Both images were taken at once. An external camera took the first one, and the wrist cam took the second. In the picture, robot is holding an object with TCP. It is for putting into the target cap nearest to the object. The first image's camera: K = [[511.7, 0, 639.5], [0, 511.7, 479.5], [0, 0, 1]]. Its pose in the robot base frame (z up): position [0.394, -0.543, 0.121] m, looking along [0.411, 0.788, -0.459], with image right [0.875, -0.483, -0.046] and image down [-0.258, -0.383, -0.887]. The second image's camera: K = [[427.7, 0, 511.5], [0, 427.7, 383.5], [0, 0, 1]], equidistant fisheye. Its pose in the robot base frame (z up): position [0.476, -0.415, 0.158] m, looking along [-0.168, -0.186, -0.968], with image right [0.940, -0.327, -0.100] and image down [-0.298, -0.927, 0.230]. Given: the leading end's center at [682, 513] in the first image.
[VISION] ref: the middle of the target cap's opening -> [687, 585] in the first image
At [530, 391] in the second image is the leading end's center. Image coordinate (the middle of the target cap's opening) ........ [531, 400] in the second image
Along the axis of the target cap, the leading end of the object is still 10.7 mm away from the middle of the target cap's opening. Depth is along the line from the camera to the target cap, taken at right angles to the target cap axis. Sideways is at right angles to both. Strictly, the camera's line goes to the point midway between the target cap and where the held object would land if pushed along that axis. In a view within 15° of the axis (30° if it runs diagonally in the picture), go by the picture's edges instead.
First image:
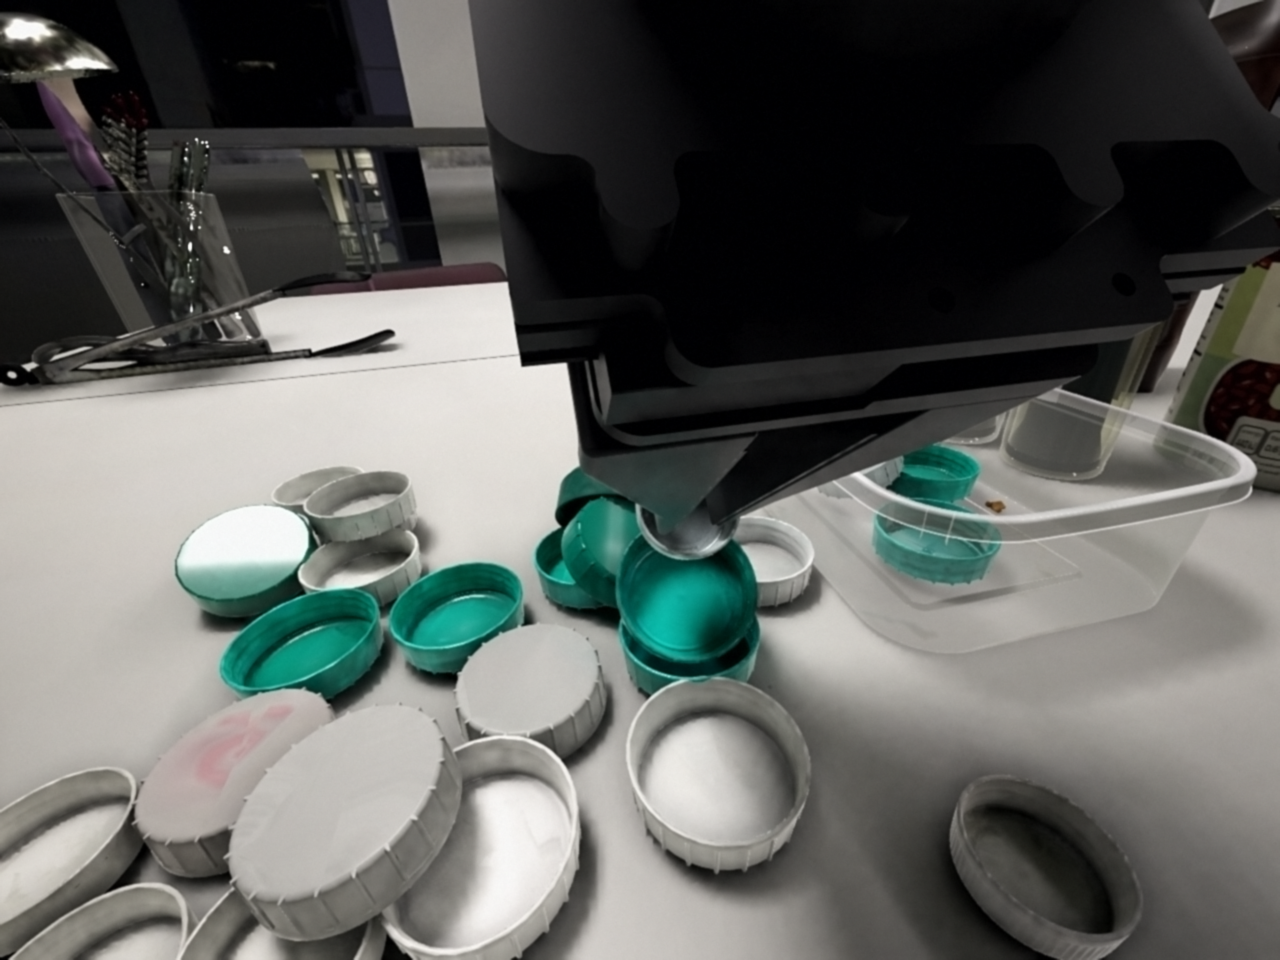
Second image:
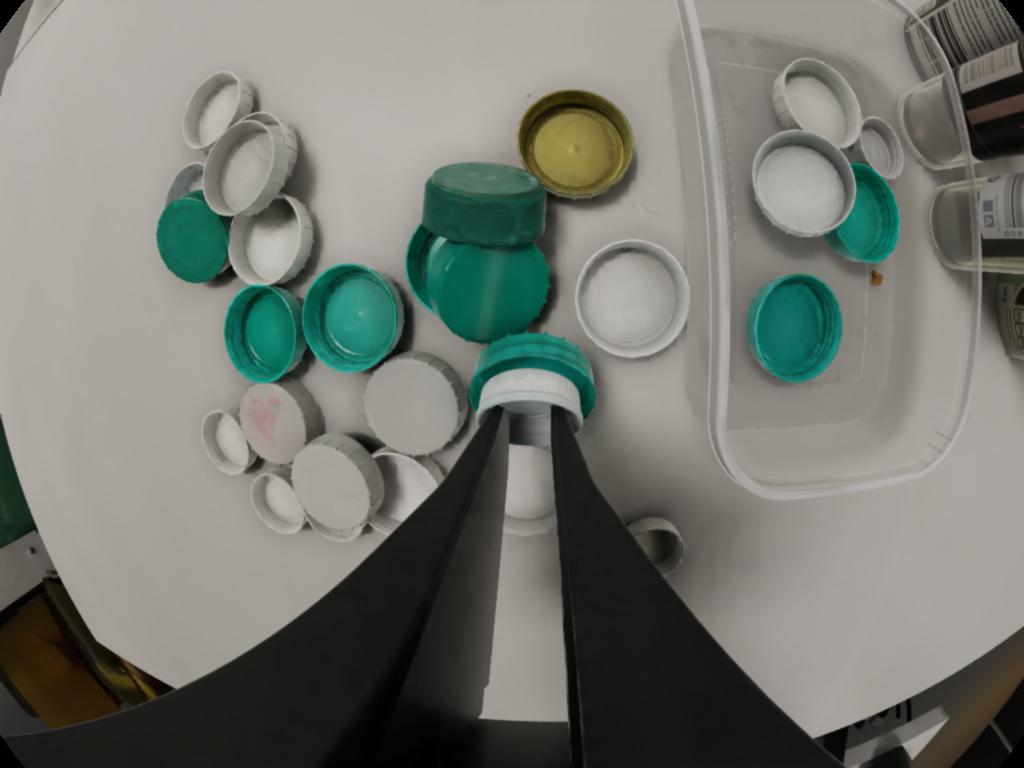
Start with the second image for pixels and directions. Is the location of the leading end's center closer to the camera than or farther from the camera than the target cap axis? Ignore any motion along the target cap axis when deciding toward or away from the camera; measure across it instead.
closer
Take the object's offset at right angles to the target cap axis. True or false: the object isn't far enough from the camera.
True
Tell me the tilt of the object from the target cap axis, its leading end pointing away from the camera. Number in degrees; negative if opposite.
-9
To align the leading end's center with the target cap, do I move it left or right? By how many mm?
right, 0.6 mm
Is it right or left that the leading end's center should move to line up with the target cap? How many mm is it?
right, 0.6 mm
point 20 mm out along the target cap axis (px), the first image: [700, 564]
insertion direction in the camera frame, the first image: [-0.08, 0.45, 0.89]
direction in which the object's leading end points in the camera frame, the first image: [-0.10, 0.30, 0.95]
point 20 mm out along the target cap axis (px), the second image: [529, 454]
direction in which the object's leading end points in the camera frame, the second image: [0.05, -0.86, 0.51]
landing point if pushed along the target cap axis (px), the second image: [531, 362]
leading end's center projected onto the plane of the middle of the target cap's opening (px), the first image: [676, 527]
